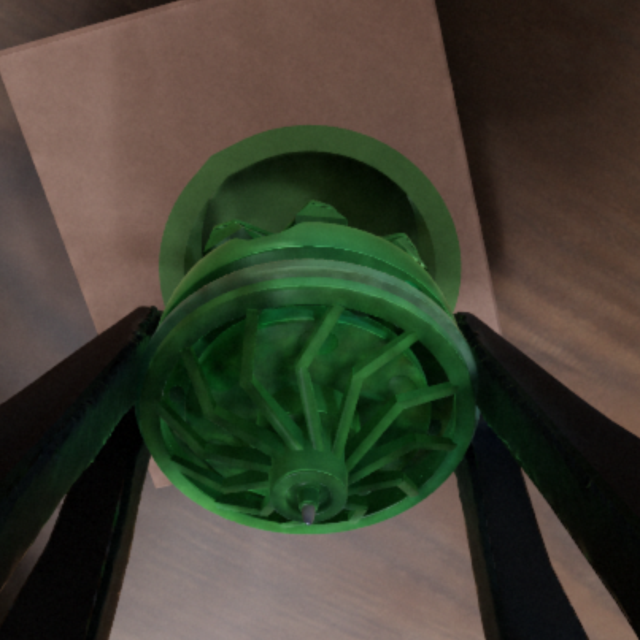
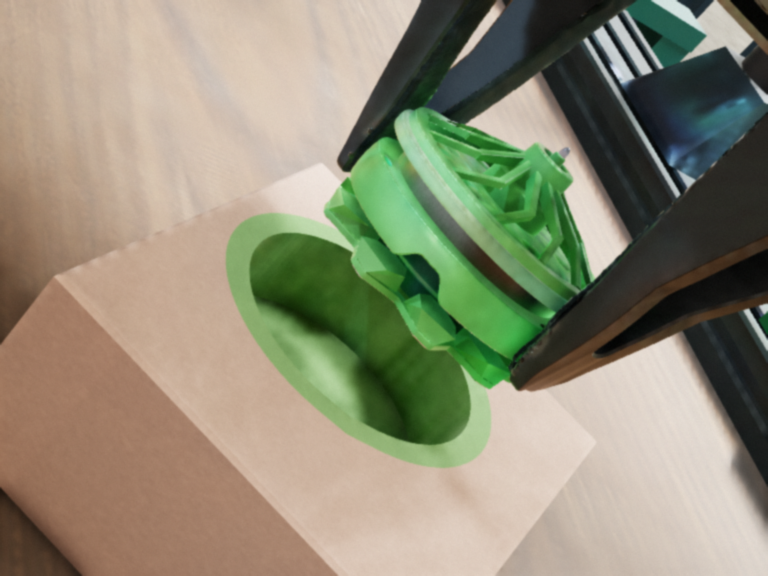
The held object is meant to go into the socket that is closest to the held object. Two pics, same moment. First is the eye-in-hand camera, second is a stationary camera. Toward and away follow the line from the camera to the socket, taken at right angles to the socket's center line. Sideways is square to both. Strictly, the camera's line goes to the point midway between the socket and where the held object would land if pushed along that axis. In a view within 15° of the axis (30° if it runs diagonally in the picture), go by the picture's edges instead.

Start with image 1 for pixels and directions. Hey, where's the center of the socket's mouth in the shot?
(309, 274)

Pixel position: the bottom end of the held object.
(306, 320)

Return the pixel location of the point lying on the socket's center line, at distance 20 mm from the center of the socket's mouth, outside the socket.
(308, 318)

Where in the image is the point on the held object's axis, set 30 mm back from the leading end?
(307, 461)

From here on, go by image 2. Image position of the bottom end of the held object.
(417, 290)

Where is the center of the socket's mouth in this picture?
(363, 335)

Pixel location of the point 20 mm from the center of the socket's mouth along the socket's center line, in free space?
(429, 264)

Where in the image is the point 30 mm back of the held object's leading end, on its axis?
(534, 181)

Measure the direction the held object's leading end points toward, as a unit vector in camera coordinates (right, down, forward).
[-0.70, 0.66, 0.27]

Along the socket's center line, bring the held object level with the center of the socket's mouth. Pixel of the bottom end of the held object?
(376, 335)

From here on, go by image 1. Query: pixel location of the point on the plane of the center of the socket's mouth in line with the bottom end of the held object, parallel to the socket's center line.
(307, 292)

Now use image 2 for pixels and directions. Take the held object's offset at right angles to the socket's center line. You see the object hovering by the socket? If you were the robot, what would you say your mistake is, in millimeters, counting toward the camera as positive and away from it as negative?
-4 mm

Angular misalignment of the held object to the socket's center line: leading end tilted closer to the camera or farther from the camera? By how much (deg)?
Closer, 11°

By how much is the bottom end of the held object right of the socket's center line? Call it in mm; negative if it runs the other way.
2

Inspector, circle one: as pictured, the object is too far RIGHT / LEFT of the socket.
Right

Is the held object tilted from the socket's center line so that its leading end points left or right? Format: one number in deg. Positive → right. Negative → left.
-3

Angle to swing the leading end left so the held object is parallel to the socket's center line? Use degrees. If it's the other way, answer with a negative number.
-3
